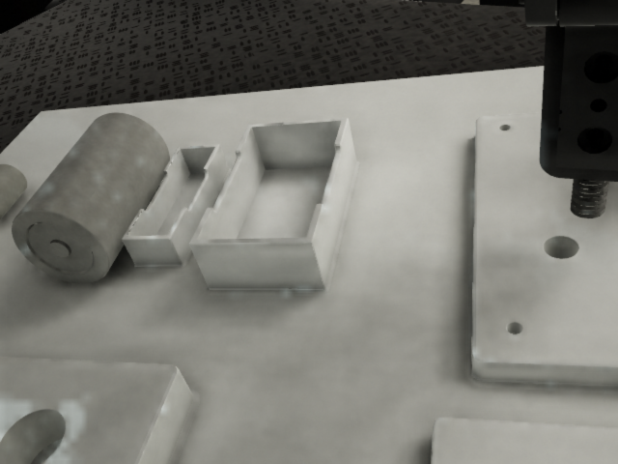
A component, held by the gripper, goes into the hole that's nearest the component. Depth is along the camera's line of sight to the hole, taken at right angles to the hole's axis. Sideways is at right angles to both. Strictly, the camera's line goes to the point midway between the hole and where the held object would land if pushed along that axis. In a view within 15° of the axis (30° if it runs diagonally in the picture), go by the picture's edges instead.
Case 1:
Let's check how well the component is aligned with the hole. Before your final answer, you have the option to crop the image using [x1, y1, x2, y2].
[468, 150, 618, 300]
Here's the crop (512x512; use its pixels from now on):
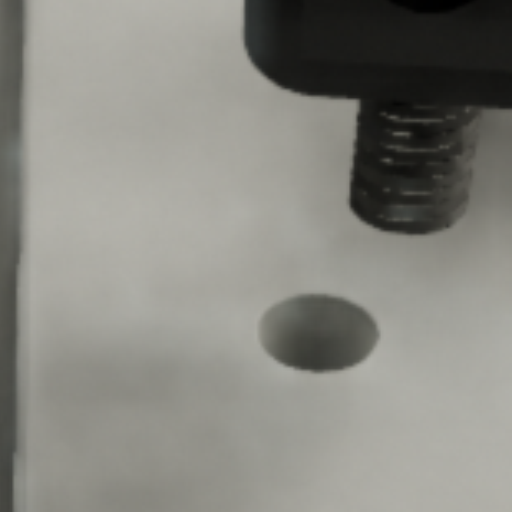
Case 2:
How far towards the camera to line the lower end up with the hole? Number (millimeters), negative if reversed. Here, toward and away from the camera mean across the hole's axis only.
-0.6
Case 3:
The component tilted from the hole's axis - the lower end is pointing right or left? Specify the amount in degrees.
left, 1°
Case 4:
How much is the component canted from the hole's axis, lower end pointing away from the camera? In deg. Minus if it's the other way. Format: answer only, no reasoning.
-1
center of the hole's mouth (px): (316, 331)
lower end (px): (407, 205)
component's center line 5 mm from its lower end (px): (414, 152)
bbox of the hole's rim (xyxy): [257, 294, 377, 370]
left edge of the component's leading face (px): (348, 201)
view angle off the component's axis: 52°
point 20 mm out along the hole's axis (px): (330, 135)
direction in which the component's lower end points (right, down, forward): [0.18, 0.76, 0.63]
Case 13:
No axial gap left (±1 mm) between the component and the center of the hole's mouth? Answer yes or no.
no
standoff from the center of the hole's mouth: 14.2 mm
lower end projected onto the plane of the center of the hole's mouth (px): (393, 342)
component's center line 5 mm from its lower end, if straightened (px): (412, 153)
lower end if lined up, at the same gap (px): (326, 195)
